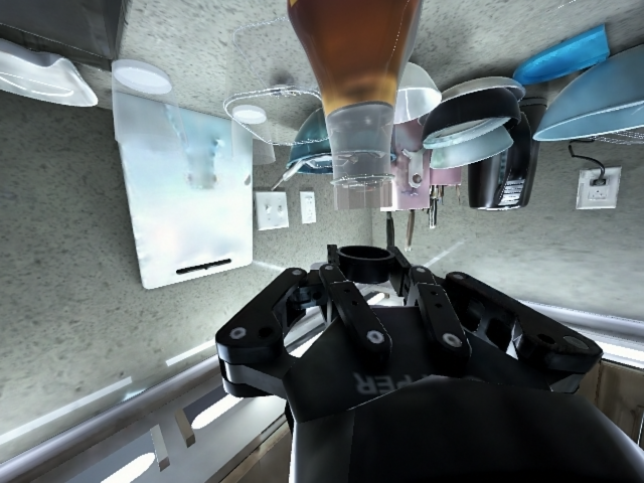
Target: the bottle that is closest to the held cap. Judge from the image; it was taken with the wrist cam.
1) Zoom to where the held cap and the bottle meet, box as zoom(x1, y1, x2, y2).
zoom(310, 200, 420, 310)
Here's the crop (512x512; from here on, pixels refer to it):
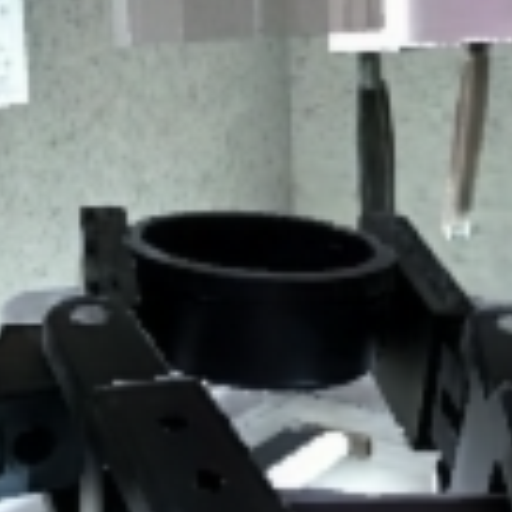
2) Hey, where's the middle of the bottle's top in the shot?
[247, 38]
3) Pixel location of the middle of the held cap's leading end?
[256, 239]
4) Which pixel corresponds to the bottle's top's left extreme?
[118, 46]
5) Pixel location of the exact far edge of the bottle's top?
[247, 36]
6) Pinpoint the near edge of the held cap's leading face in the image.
[257, 277]
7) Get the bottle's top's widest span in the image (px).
268 px
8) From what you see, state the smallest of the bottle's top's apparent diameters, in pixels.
4 px
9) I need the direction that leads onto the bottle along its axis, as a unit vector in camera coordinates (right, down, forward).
[-0.06, -0.99, -0.15]
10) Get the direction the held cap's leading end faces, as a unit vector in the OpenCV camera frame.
[0.02, -0.98, -0.21]
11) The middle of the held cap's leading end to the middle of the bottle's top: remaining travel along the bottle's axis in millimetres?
30.8 mm
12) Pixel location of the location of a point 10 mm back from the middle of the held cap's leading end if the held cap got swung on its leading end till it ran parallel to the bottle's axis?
[258, 302]
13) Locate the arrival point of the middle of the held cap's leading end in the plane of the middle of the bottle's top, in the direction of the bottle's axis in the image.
[249, 37]
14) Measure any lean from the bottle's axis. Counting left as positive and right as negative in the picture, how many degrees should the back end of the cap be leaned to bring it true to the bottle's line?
-5°
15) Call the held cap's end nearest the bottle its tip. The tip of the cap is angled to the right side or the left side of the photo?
It is angled to the right side.
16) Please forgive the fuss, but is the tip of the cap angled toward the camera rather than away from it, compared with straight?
Yes
